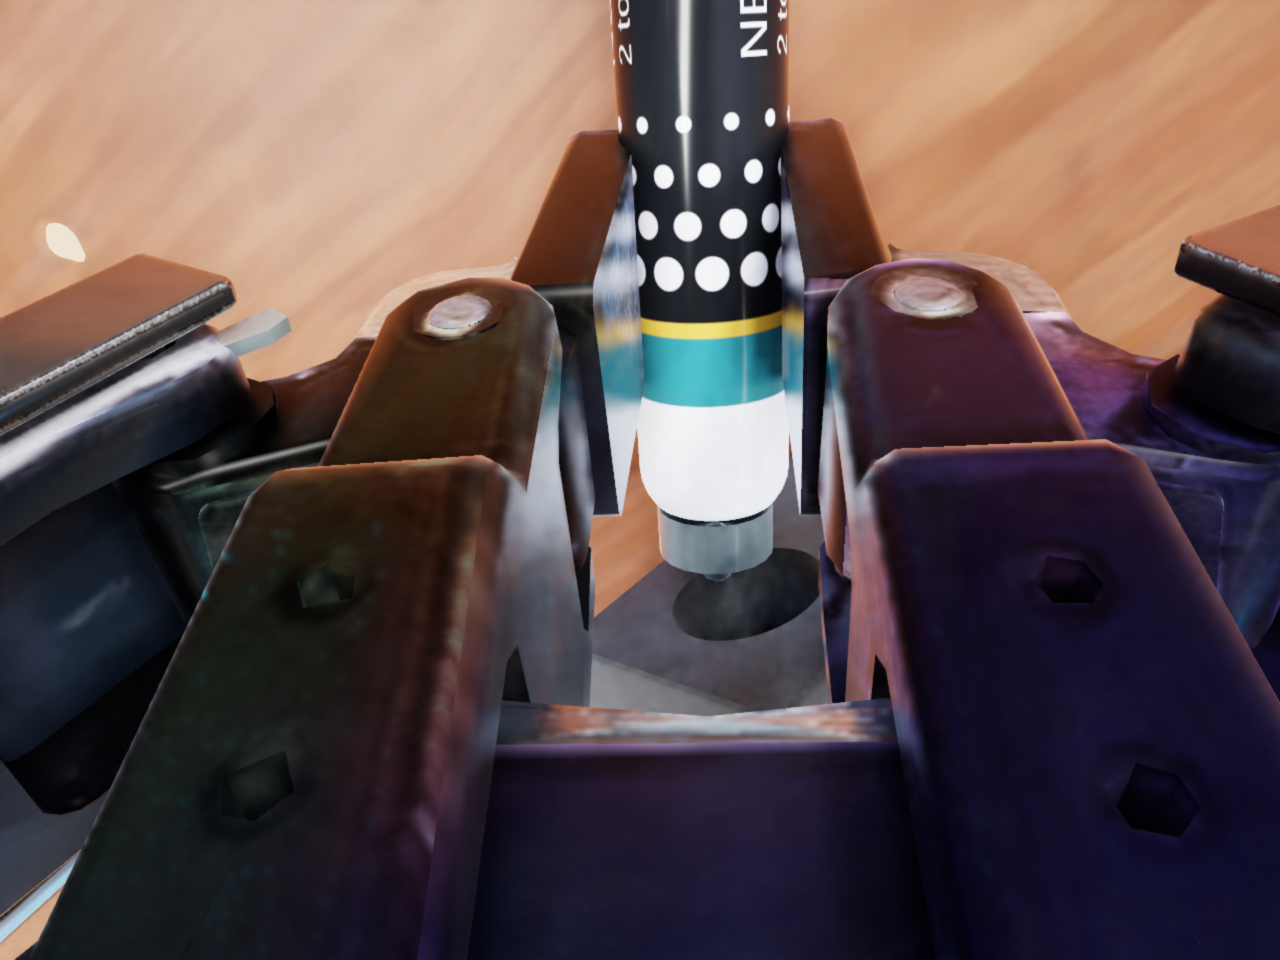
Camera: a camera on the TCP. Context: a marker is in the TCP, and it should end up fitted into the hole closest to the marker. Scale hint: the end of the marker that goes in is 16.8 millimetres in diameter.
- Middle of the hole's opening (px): (747, 591)
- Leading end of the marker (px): (717, 579)
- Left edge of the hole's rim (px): (672, 617)
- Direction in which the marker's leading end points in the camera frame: [0.06, 0.92, 0.39]
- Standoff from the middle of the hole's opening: 1 mm
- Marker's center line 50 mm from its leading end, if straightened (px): (567, 157)
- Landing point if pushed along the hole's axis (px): (720, 589)
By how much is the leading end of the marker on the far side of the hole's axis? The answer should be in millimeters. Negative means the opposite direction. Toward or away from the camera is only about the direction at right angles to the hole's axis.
3
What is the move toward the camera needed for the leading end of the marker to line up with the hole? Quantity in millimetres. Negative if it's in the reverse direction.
3
